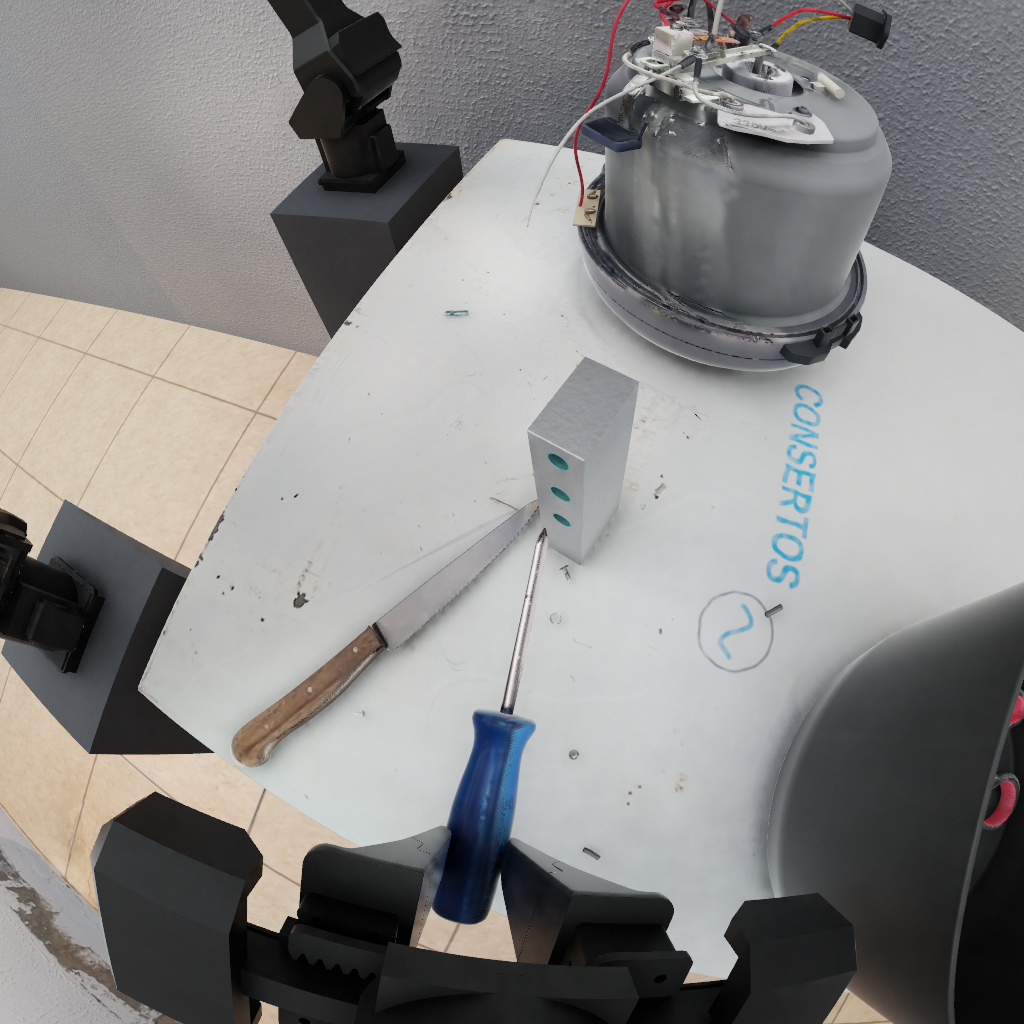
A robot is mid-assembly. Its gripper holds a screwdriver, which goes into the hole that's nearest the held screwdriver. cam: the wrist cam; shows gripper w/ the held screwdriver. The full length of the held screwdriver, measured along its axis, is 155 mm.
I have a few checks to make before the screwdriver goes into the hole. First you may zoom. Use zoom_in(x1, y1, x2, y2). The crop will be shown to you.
zoom_in(480, 460, 610, 590)
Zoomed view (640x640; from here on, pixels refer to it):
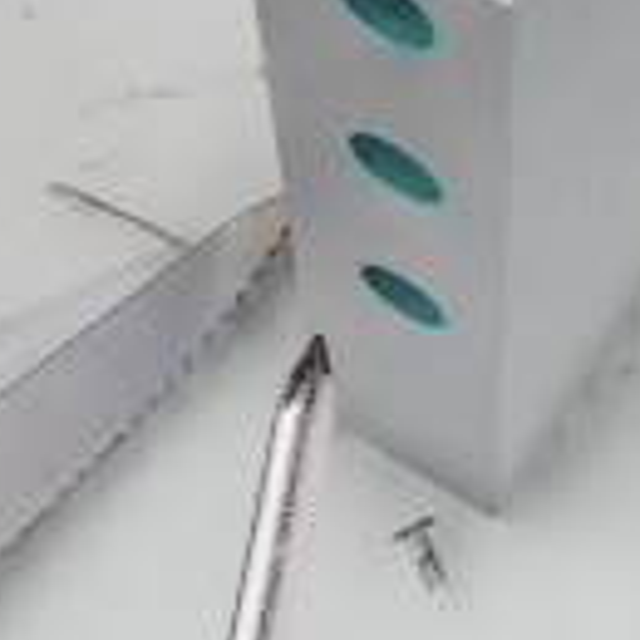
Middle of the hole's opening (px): (394,168)
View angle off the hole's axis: 69°
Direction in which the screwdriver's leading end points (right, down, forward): [0.21, -0.94, 0.27]
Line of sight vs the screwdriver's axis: 75°
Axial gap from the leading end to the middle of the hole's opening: 14.8 mm
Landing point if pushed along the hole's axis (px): (424,188)
